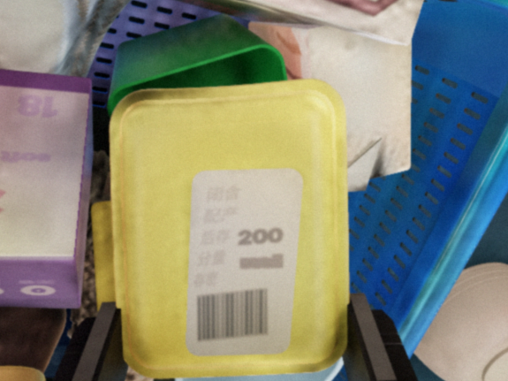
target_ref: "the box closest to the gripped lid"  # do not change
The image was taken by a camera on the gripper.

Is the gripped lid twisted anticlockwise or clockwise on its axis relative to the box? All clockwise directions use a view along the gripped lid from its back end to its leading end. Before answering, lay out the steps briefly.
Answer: Across its leading end, its midline runs from (94, 234) to (345, 224)
Matched to the box, that would run from (100, 263) to (341, 194)
So it's rolled about 14° clockwise
Final answer: Clockwise

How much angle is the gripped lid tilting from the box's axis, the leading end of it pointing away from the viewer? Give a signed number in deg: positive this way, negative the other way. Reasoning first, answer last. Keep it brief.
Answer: Leading end at (220, 229)
10 mm back along its center line: (218, 235)
If it were straight, that would be at (226, 249)
The difference has a component of 12.9 px toward the viewer
At about 2.63 px/mm, that's 12.9 / 2.63 = 4.9 mm
Its back end leans asin(4.9 / 10) = 29° that way, so its leading end points away from the viewer
Final answer: 29

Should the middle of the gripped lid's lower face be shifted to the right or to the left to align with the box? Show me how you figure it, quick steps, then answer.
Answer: Leading end at (220, 229), box at (220, 163)
Gap along the axis ≈ 45.2 mm
Pushed straight on, it lands at (197, 162)
Its miss has a component of 21.0 px to the left
Scale that way ≈ 2.53 px/mm
Offset = 21.0 / 2.53 = 8.3 mm
Final answer: Right

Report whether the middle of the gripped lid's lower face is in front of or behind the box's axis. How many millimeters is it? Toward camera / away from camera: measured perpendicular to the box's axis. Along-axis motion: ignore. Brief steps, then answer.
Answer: Leading end at (220, 229), box at (220, 163)
Gap along the axis ≈ 45.2 mm
Pushed straight on, it lands at (197, 162)
Its miss has a component of 8.3 px toward the viewer
Scale that way ≈ 2.2 px/mm
Offset = 8.3 / 2.2 = 3.8 mm
Final answer: In front, 3.8 mm

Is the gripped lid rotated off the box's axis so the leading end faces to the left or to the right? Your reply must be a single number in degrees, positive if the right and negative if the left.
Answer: 5

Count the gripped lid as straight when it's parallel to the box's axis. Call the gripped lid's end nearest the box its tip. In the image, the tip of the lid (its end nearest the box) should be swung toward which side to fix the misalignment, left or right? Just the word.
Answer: left
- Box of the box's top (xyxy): [97, 36, 313, 266]
